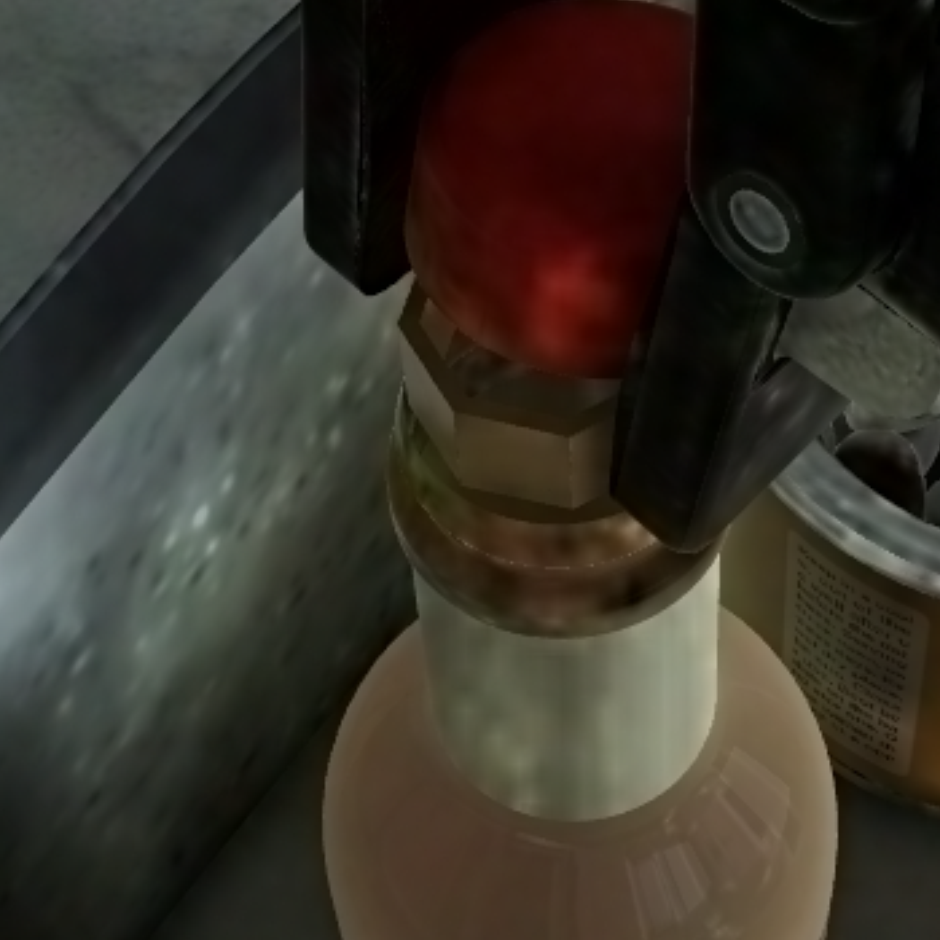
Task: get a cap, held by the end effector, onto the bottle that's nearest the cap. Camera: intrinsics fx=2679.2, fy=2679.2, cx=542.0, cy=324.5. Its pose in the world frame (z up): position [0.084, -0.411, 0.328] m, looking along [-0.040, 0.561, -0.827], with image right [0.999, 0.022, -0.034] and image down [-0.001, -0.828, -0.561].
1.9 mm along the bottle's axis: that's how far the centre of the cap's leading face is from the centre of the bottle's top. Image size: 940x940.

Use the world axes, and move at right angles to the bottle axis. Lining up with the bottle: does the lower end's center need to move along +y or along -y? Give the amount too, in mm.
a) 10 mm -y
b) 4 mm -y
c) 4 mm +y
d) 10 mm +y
b
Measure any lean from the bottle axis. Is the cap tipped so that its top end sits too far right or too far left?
right
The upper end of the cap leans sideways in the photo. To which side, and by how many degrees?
Right, 6°
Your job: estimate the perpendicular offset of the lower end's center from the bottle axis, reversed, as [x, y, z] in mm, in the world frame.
[-3.0, -4.3, 0.0]
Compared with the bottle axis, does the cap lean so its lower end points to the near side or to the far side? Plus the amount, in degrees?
1° to the near side
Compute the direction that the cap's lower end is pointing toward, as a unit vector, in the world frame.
[-0.10, -0.03, -0.99]
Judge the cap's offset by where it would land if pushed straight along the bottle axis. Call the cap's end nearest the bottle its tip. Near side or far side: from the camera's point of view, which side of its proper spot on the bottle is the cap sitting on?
Far side
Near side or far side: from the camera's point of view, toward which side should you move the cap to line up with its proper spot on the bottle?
Near side
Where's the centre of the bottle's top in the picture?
x=549, y=306
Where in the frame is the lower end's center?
x=592, y=240
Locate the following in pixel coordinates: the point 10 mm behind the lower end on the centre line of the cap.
x=604, y=148
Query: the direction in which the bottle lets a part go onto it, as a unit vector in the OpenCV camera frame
[0.03, 0.56, 0.83]
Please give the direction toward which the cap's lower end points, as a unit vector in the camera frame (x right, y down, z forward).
[-0.07, 0.58, 0.81]
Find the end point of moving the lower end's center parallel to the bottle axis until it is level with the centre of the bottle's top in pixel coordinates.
x=592, y=256
